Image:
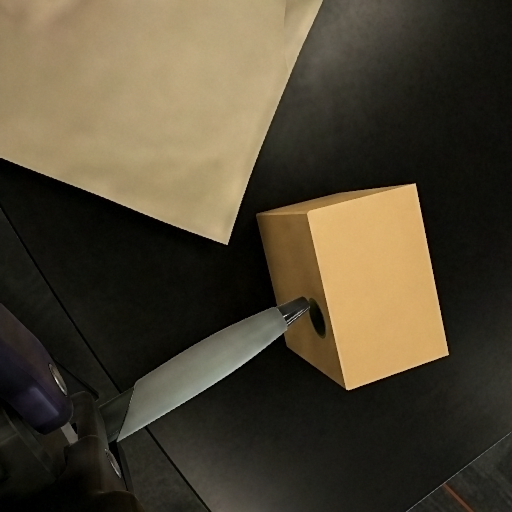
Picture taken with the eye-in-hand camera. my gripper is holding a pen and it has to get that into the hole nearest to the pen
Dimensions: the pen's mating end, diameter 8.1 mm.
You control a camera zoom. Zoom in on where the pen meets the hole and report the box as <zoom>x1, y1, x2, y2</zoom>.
<zoom>150, 200, 340, 390</zoom>
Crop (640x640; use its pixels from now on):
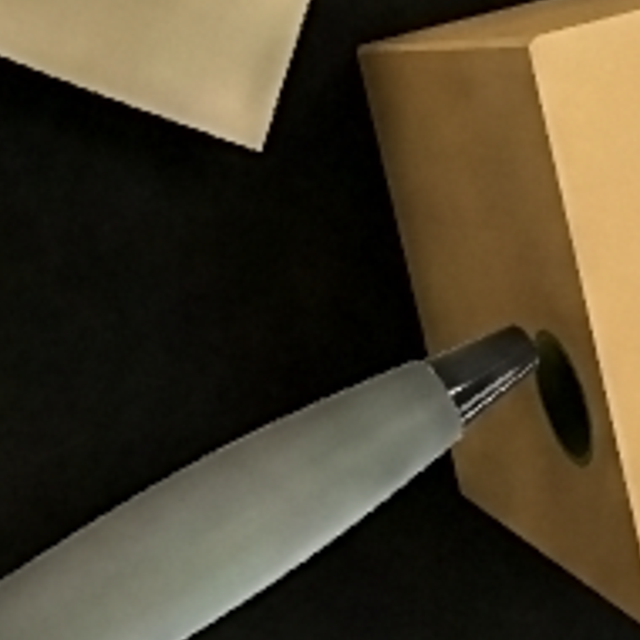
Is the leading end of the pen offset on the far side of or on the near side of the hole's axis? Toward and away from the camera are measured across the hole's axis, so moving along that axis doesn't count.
near side
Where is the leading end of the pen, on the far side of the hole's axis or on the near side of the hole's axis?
near side
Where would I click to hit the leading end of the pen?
(526, 344)
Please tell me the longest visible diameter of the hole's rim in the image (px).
125
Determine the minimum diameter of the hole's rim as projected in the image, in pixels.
39
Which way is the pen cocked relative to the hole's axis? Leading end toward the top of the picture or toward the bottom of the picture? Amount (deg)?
13.6° up
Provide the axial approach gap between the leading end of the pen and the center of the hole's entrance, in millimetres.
3
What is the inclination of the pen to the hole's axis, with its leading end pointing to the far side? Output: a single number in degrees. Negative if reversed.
+0.7
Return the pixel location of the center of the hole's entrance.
(561, 398)
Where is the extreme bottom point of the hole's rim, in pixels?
(581, 458)
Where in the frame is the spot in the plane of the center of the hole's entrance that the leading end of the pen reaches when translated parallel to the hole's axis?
(558, 334)
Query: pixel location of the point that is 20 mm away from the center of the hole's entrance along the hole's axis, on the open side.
(329, 470)
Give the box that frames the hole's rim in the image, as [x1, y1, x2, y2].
[535, 338, 589, 458]
